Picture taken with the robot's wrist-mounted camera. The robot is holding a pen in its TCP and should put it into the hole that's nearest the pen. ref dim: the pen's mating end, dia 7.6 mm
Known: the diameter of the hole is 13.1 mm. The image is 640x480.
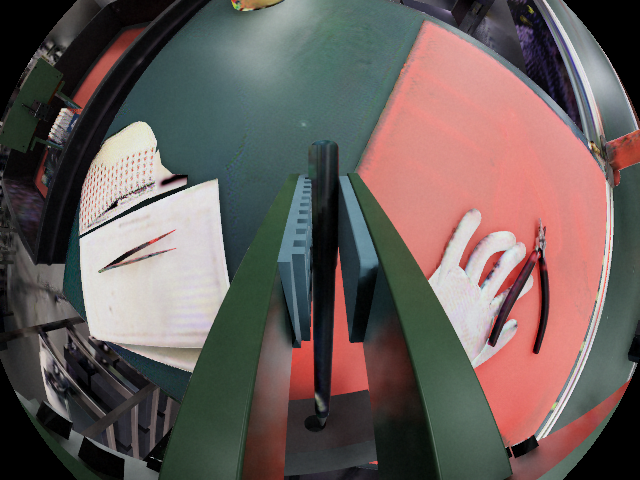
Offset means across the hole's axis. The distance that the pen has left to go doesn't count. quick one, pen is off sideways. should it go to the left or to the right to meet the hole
to the left
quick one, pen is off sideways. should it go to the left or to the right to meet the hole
to the left
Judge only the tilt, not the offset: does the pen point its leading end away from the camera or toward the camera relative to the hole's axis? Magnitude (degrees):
1° away
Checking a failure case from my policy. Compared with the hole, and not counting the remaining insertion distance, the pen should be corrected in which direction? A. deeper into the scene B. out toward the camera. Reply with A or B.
A
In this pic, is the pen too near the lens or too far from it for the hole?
Too near
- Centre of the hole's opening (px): [315, 423]
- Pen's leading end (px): [322, 424]
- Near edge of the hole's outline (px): [315, 432]
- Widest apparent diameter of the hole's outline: 22 px
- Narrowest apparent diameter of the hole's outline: 17 px
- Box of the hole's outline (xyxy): [304, 415, 325, 431]
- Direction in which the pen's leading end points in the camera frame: [0.00, 0.97, 0.26]
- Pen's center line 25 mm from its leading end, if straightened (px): [322, 401]
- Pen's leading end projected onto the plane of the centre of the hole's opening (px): [322, 426]
